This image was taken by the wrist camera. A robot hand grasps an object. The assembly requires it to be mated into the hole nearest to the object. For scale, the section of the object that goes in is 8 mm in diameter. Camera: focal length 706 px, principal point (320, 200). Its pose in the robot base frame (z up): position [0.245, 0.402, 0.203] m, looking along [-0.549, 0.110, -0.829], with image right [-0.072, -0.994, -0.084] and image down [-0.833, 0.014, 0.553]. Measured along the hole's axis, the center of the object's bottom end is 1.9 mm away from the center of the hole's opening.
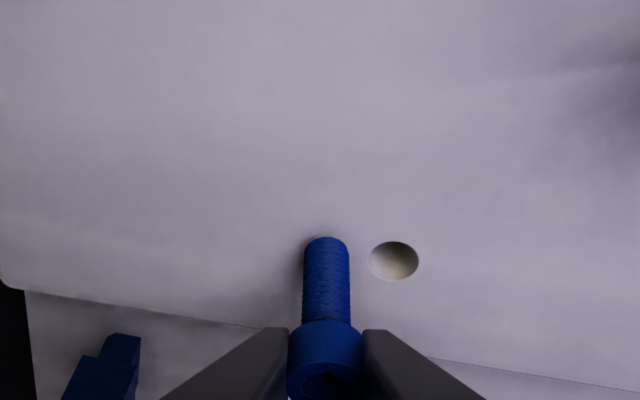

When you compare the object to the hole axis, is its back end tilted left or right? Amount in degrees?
right, 4.1°
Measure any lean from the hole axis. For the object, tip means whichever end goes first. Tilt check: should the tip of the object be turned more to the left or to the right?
right
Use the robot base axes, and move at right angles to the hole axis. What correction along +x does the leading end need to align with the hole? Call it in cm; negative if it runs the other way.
-0.36
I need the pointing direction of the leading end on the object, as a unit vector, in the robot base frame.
[0.13, 0.06, -0.99]
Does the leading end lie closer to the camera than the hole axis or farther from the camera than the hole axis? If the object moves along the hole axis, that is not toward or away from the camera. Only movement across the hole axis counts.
closer
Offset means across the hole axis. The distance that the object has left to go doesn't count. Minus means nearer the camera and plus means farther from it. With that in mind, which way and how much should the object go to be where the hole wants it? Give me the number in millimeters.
+2.6 mm
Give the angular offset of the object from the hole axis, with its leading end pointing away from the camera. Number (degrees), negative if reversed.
-6.9
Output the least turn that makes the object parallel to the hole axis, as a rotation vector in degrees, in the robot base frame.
[-4, 7, 0]
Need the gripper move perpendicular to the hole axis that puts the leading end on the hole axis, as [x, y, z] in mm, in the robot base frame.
[-3.6, -11.9, 0.0]
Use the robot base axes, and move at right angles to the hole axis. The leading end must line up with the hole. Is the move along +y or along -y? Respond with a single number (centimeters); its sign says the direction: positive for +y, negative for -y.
-1.19
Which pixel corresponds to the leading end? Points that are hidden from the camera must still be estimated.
(326, 253)
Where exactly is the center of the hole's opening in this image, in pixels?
(393, 261)
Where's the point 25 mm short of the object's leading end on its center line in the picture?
(325, 368)
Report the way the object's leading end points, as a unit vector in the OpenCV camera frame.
[0.01, -0.65, 0.76]
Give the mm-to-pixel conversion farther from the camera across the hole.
4.3
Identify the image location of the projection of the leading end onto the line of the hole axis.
(393, 268)
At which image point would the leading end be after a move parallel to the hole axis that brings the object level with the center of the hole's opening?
(327, 246)
